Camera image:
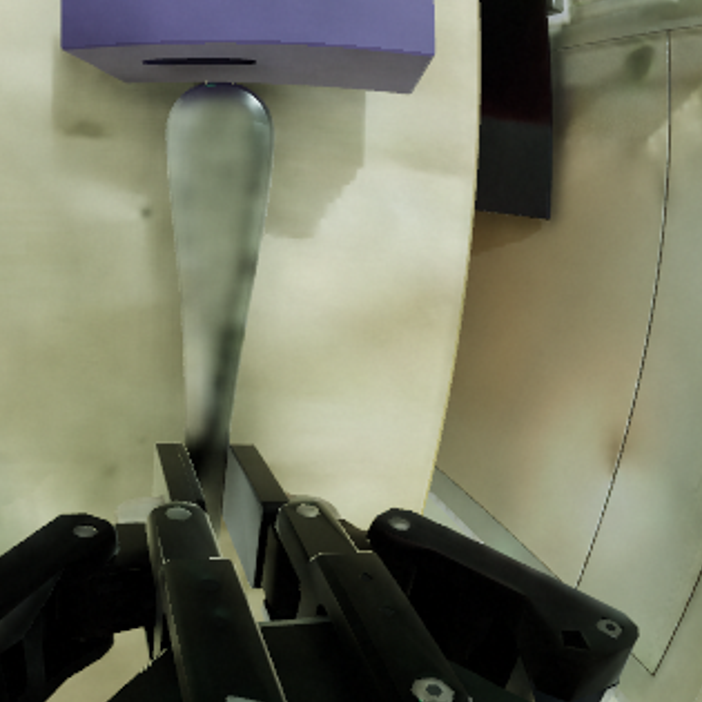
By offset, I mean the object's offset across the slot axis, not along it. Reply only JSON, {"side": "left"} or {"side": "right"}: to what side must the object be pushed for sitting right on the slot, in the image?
{"side": "left"}
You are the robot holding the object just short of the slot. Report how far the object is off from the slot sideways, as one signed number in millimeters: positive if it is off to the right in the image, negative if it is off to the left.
+4.9 mm
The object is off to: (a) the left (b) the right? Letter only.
b
